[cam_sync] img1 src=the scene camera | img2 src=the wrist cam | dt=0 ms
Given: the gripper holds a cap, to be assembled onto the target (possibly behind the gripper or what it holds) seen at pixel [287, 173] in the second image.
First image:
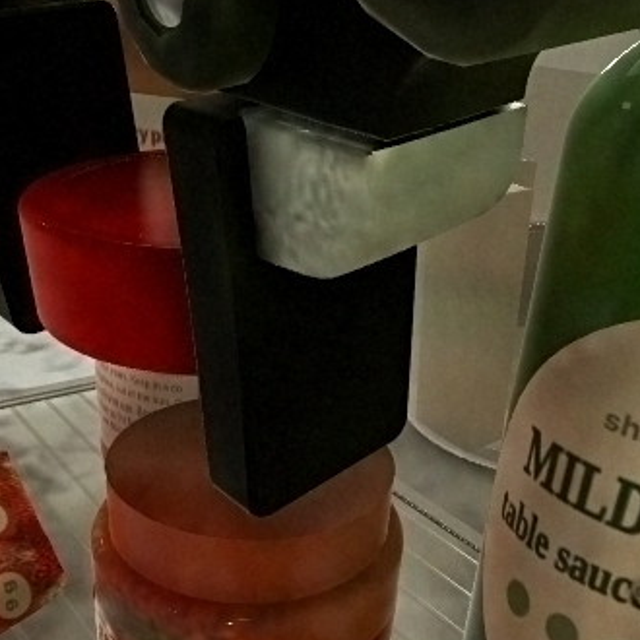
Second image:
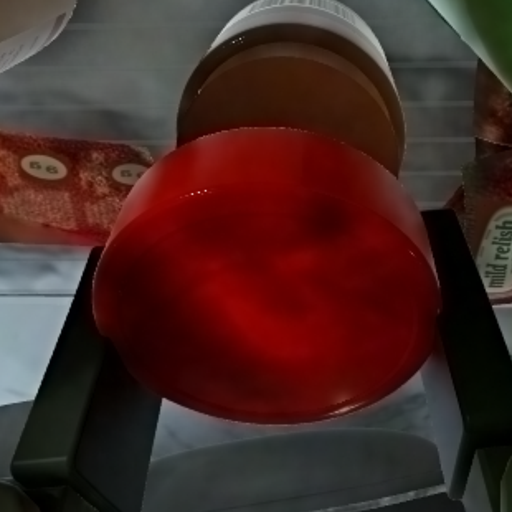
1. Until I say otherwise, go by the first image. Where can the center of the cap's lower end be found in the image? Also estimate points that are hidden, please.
(232, 292)
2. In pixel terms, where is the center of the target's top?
(254, 455)
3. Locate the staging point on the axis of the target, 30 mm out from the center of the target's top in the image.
(260, 241)
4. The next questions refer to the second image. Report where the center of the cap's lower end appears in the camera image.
(274, 268)
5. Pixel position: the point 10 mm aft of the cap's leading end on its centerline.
(270, 318)
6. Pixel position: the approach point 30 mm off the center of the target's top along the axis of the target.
(272, 272)
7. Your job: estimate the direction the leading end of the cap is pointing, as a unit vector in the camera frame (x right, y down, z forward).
[0.00, -0.68, 0.74]
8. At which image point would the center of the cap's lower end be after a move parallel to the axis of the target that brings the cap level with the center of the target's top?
(285, 191)
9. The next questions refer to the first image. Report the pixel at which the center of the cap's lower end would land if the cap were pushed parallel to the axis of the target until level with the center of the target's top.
(230, 461)
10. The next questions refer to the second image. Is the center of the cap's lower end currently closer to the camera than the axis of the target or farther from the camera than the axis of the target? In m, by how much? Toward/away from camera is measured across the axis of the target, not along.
Farther, 0.004 m
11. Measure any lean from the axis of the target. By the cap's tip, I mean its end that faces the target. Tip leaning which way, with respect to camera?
Toward the camera.
